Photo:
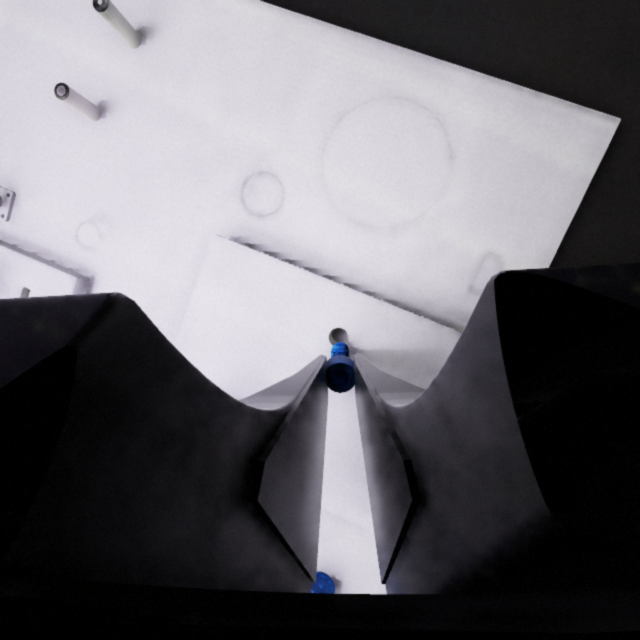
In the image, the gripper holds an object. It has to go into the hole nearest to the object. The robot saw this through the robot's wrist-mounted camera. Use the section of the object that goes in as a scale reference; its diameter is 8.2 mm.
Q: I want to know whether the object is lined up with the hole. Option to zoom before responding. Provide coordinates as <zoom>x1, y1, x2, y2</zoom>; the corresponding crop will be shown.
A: <zoom>270, 310, 370, 410</zoom>
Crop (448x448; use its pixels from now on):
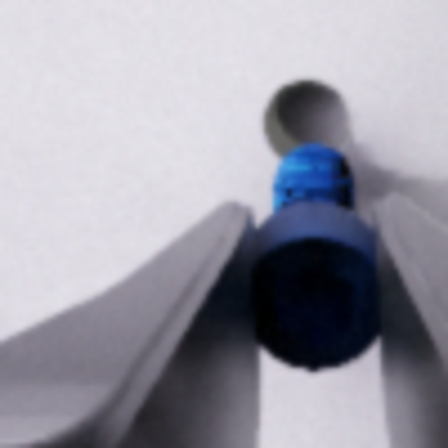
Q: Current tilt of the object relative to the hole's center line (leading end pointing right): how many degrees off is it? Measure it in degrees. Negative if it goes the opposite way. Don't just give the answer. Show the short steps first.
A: Leading end at (313, 179)
20 mm back along its center line: (313, 262)
If it were straight, that would be at (300, 219)
The difference has a component of 12.6 px right
At about 11.1 px/mm, that's 12.6 / 11.1 = 1.1 mm
Its tail end leans asin(1.1 / 20) = 3° that way, so its leading end points left
Final answer: -3
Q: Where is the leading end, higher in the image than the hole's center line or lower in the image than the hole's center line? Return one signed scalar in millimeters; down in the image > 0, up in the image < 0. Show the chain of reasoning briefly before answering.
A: Leading end at (313, 179), hole at (307, 123)
Gap along the axis ≈ 1.9 mm
Pushed straight in, it lands at (314, 175)
Its miss has a component of 51.7 px down in the image
Scale that way ≈ 9.42 px/mm
Offset = 51.7 / 9.42 = 5.5 mm
Final answer: 5.5
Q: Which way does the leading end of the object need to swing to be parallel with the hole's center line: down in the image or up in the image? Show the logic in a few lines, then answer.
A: Leading end at (313, 179)
20 mm back along its center line: (313, 262)
If it were straight, that would be at (300, 219)
The difference has a component of 43.7 px down in the image
At about 10.92 px/mm, that's 43.7 / 10.92 = 4.0 mm
Its tail end leans asin(4.0 / 20) = 12° that way, so its leading end points up in the image
Final answer: Down
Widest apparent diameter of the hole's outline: 87 px
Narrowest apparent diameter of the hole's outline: 83 px
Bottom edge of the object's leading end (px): (313, 215)
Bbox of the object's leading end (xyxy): [274, 142, 353, 215]
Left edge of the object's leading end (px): (274, 179)
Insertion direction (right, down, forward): [0.12, -0.09, 0.99]
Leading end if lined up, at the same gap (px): (306, 126)
